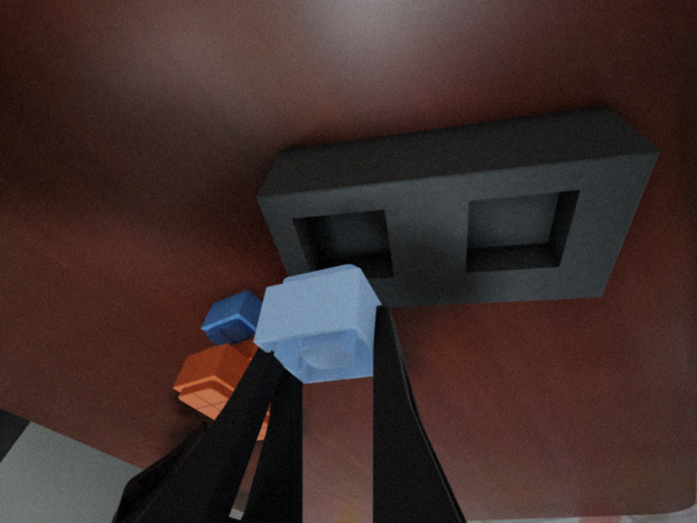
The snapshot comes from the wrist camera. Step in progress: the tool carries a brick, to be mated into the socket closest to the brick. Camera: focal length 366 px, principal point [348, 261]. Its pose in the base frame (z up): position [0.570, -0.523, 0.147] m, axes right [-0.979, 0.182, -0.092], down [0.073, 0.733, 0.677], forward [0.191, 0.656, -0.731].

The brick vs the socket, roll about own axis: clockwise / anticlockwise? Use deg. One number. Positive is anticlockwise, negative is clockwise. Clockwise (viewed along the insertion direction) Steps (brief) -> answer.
Across its leading end, its midline runs from [298, 299] to [369, 285]
Matched to the socket, that would run from [295, 295] to [371, 290]
So it's rolled about 11° anticlockwise
Final answer: +11
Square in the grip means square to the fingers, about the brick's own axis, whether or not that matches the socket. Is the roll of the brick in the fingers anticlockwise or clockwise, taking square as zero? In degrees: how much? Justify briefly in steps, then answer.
Across its leading end, its midline runs from [298, 299] to [369, 285]
Square in the fingers, that would run from [296, 296] to [371, 288]
So it's rolled about 7° anticlockwise
Final answer: 7° anticlockwise
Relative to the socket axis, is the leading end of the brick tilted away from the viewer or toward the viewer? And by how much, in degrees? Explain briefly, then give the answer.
If it were straight, the brick would be seen about 48° from end-on
It's seen about 55° from end-on
Its rear end leans 55 - 48 = 7° away from the viewer, so its leading end points toward the viewer
Final answer: 7° toward
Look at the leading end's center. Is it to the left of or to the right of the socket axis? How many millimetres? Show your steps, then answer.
Leading end at [333, 292], socket at [345, 249]
Gap along the axis ≈ 23.9 mm
Pushed straight in, it lands at [340, 247]
Its miss has a component of 5.4 px to the left
Scale that way ≈ 2.57 px/mm
Offset = 5.4 / 2.57 = 2.1 mm
Final answer: 2.1 mm left
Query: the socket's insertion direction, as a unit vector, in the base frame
[0.00, 0.00, -1.00]
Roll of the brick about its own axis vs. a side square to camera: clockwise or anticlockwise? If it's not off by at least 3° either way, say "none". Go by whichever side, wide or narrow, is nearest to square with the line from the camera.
Anticlockwise
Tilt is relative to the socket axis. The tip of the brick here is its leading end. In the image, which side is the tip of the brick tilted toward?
Left
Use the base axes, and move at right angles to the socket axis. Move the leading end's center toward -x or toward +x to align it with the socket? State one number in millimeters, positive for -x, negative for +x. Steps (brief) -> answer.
Move to the right ≈ 2.1 mm, along [-0.95, 0.31, 0.00]
Move away from the viewer ≈ 0.8 mm, along [0.31, 0.95, 0.00]
x: 2.1 × -0.95 + 0.8 × 0.31 = -1.7 mm
Final answer: +1.7
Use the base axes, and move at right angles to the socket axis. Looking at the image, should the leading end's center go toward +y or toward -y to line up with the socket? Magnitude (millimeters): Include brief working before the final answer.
Move to the right ≈ 2.1 mm, along [-0.95, 0.31, 0.00]
Move away from the viewer ≈ 0.8 mm, along [0.31, 0.95, 0.00]
y: 2.1 × 0.31 + 0.8 × 0.95 = 1.4 mm
Final answer: 1.4 mm +y
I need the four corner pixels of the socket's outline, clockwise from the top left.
[291, 218], [384, 209], [394, 277], [314, 282]
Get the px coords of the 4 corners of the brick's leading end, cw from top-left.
[279, 277], [355, 261], [382, 306], [315, 318]
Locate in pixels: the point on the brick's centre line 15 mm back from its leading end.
[329, 332]
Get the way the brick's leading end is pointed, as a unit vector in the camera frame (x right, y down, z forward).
[0.05, -0.77, 0.64]
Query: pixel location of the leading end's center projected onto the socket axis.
[338, 295]
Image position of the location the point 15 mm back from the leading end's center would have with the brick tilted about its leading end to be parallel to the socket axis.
[327, 328]
